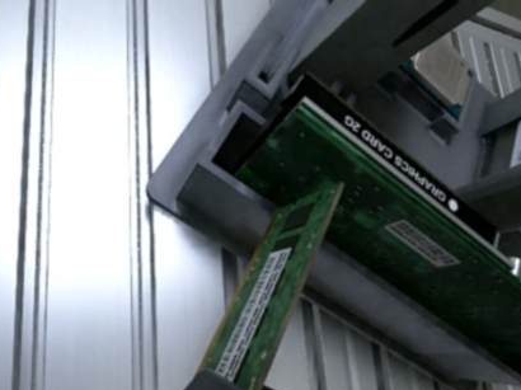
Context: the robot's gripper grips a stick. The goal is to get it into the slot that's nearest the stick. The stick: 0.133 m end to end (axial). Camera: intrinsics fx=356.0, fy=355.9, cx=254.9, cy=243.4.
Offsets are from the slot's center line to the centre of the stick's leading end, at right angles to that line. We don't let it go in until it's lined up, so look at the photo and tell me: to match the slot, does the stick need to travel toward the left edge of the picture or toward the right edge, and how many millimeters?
Toward the right edge, 13 mm
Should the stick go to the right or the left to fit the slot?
It should go to the right.
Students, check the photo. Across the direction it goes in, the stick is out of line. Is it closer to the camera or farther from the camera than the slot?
Farther
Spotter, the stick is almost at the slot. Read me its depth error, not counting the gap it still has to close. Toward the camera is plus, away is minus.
-4 mm
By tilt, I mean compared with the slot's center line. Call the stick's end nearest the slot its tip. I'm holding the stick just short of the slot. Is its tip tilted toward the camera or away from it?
Away from the camera.
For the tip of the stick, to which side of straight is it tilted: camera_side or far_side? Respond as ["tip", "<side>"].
["tip", "far_side"]
